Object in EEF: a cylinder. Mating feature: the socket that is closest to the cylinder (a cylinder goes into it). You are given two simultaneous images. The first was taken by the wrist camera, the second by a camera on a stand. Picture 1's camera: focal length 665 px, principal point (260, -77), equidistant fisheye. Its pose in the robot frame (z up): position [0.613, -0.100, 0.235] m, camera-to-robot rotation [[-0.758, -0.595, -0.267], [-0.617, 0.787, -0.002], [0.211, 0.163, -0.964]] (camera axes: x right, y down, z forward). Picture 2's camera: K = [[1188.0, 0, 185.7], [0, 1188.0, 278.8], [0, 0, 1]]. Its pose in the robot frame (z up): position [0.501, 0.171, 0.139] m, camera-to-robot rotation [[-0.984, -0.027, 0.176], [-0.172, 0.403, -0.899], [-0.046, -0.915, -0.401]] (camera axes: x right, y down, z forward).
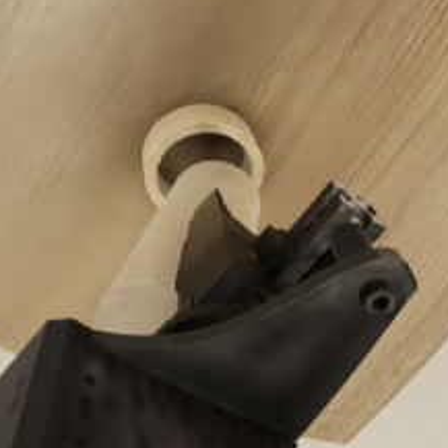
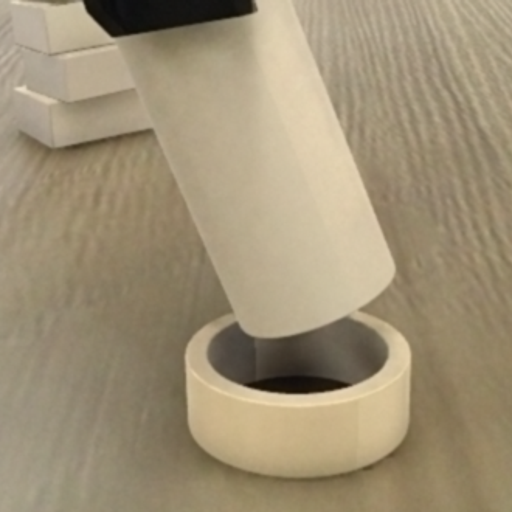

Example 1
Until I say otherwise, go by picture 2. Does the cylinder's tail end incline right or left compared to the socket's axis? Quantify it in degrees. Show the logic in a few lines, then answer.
Leading end at (317, 296)
30 mm back along its center line: (253, 142)
If it were straight, that would be at (317, 132)
The difference has a component of 64.2 px left
At about 6.0 px/mm, that's 64.2 / 6.0 = 10.7 mm
Its tail end leans asin(10.7 / 30) = 21° that way, so its leading end points right
So: left, 21°

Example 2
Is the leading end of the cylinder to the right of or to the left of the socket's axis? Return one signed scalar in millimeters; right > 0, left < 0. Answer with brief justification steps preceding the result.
Leading end at (317, 296), socket at (297, 349)
Gap along the axis ≈ 11.6 mm
Pushed straight in, it lands at (317, 354)
Its miss has a component of 20.3 px right
Scale that way ≈ 5.55 px/mm
Offset = 20.3 / 5.55 = 3.7 mm
So: +3.7

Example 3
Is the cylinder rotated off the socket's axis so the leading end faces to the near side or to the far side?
near side

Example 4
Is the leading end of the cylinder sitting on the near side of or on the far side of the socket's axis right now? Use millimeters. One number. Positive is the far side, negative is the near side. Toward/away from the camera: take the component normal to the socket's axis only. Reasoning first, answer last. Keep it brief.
Picture 2: leading end at (317, 296), socket at (297, 349)
Picture 1: leading end at (215, 202), socket at (205, 174)
Let g be the gap along the axis, d the offset away from picture 2's camera, and s the offset to the right in picture 2
s ≈ 3.7 mm
In picture 2 it looks 9.2 mm out along the axis: 0.89 g + 0.46 d = 9.2
In picture 1 it looks 9.6 mm out along the axis: 0.53 g - 0.6 d + 0.6 s = 9.6
Solving: g = 11.5 mm, d = -2.2 mm
So: -2.2
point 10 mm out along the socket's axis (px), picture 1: (209, 190)
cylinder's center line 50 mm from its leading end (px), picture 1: (190, 264)
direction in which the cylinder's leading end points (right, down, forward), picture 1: [0.06, 0.08, 1.00]
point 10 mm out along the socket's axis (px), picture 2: (296, 299)
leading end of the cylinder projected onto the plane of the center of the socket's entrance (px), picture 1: (210, 184)
